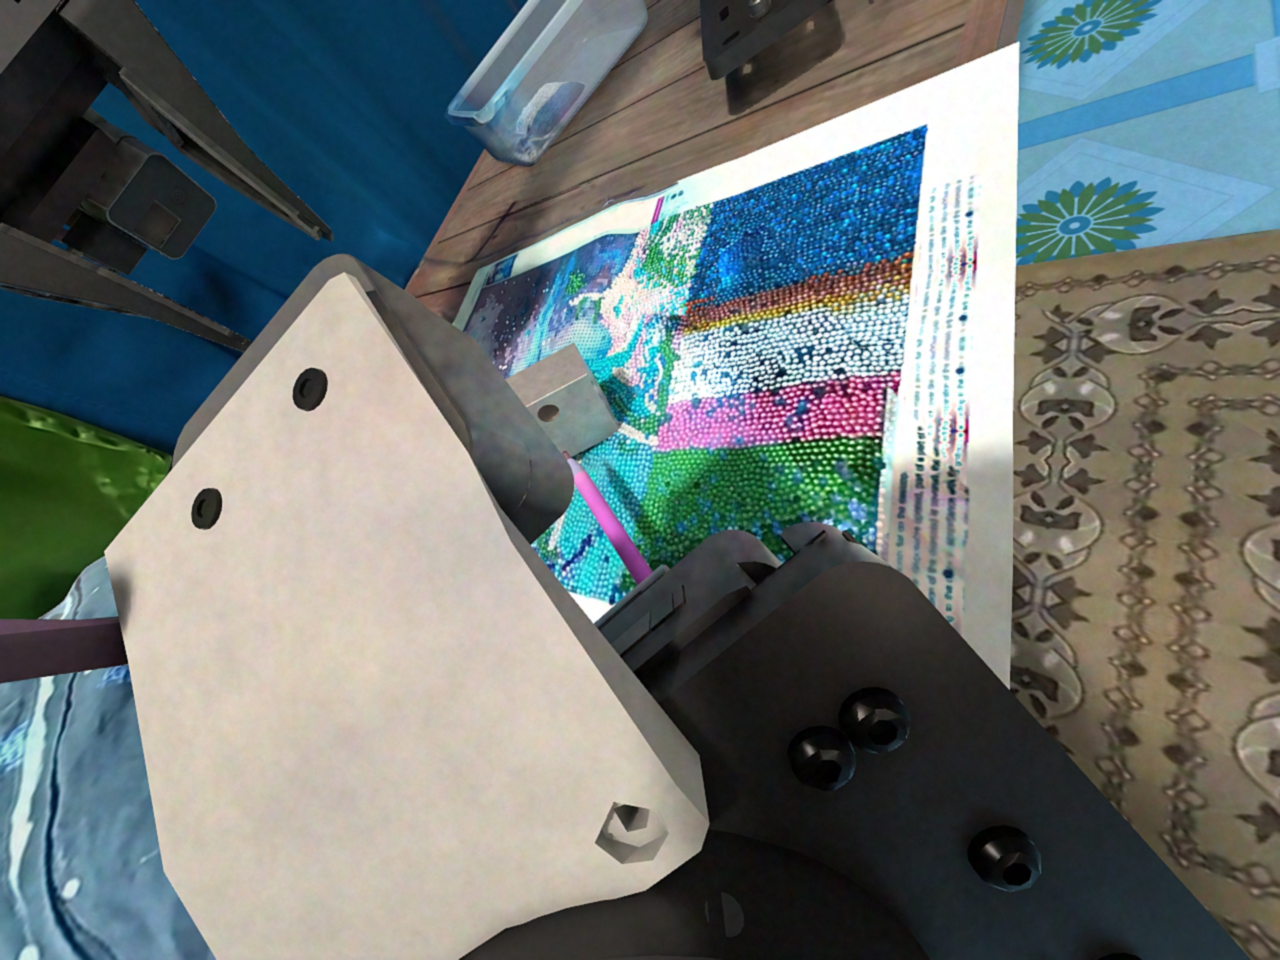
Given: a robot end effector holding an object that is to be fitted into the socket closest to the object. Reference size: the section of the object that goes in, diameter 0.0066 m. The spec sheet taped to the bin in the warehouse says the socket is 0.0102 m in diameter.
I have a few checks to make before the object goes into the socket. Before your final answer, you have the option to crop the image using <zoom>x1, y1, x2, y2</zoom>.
<zoom>490, 350, 650, 510</zoom>
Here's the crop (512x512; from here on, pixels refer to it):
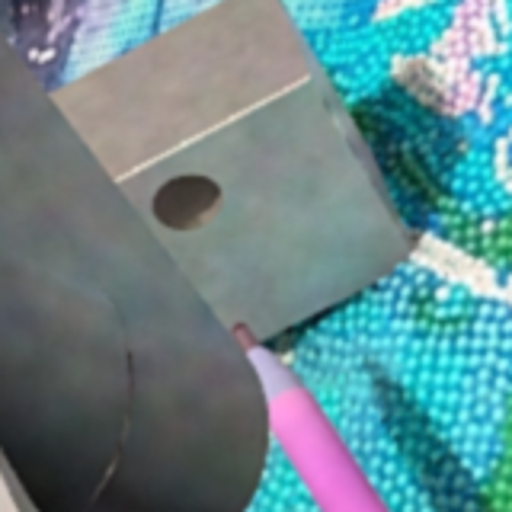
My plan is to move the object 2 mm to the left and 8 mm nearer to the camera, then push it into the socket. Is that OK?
No. Tilt the object's tail end 11° to the left, pivoting on its leading end. Then make that move, and slide it straight in.
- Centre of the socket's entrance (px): (188, 202)
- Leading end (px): (238, 328)
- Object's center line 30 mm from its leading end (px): (333, 477)
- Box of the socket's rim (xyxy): [152, 174, 223, 230]
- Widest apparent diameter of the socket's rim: 72 px
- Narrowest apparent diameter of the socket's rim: 54 px
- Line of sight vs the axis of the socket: 41°
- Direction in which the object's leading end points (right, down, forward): [-0.50, -0.67, 0.55]
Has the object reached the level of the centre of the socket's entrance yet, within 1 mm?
No
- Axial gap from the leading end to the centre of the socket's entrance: 19 mm
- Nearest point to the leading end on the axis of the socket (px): (215, 292)
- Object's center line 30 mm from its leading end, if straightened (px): (291, 494)
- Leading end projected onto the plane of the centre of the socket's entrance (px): (210, 239)
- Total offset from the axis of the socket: 8 mm
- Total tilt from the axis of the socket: 11°
